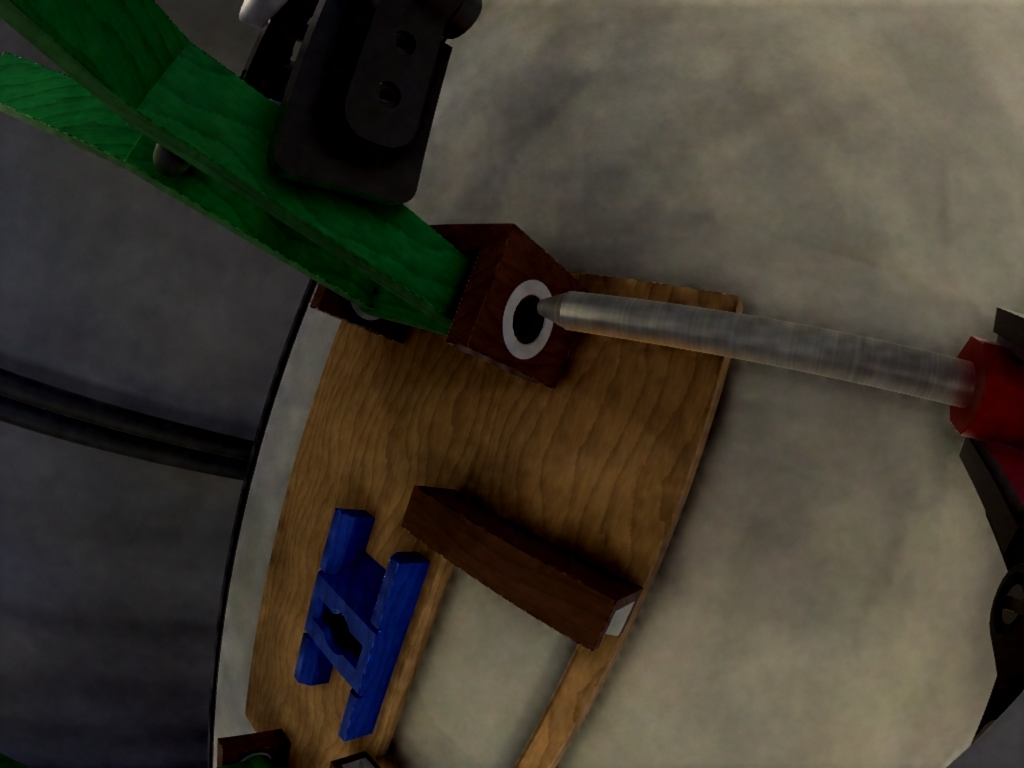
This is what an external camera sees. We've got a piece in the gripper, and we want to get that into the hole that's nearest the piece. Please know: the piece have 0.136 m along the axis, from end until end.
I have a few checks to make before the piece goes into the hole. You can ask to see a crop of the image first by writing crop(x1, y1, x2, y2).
crop(410, 160, 680, 430)
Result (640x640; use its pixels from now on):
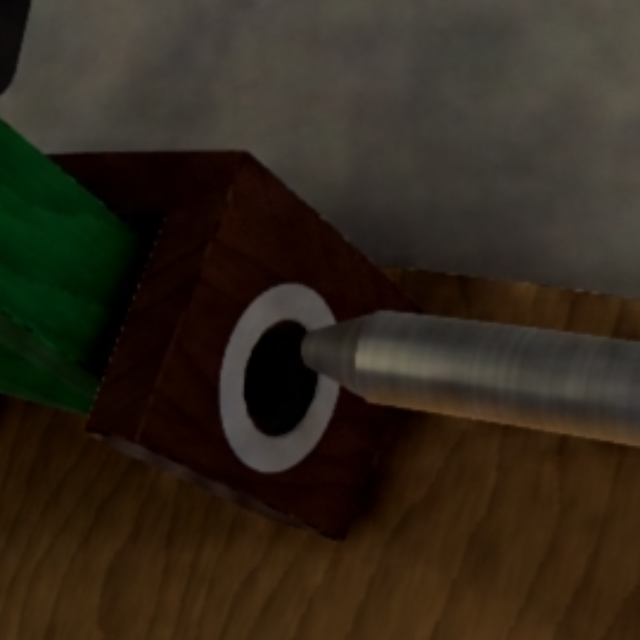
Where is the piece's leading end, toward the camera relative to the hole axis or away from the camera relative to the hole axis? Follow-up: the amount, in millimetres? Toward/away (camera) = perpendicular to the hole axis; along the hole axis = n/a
Toward, 6.7 mm
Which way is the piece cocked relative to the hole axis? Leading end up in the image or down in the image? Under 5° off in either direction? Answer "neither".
neither
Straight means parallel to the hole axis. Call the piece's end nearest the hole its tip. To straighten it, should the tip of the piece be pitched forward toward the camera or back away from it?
The tip should be pitched back away from the camera.
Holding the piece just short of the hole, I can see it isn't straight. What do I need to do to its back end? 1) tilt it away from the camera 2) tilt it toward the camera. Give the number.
2
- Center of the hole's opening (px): (282, 378)
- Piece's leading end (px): (308, 348)
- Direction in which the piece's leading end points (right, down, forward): [-0.83, -0.19, 0.53]
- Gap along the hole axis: 7.8 mm
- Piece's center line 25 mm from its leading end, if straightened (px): (534, 387)
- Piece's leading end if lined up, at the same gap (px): (340, 389)
